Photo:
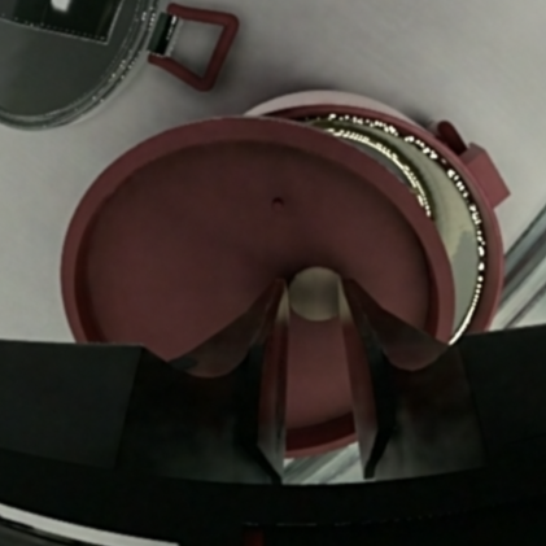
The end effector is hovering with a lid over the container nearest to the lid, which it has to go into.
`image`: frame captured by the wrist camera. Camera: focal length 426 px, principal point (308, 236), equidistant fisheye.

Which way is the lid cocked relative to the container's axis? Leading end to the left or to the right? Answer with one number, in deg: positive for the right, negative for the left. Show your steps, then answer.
Leading end at (252, 309)
10 mm back along its center line: (249, 324)
If it were straight, that would be at (248, 324)
The difference has a component of 0.3 px to the right
At about 2.76 px/mm, that's 0.3 / 2.76 = 0.1 mm
Its tail end leans asin(0.1 / 10) = 1° that way, so its leading end points to the left
Answer: -1
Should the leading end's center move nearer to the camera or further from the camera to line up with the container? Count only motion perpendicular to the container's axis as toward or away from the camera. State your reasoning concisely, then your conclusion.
Leading end at (252, 309), container at (323, 298)
Gap along the axis ≈ 3.8 mm
Pushed straight in, it lands at (254, 304)
Its miss has a component of 14.3 px further from the camera
Scale that way ≈ 2.21 px/mm
Offset = 14.3 / 2.21 = 6.5 mm
Answer: nearer
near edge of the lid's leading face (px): (269, 134)
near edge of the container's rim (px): (354, 112)
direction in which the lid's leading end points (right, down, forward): [0.01, -0.39, 0.92]
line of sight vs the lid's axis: 34°
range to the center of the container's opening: 16.3 cm
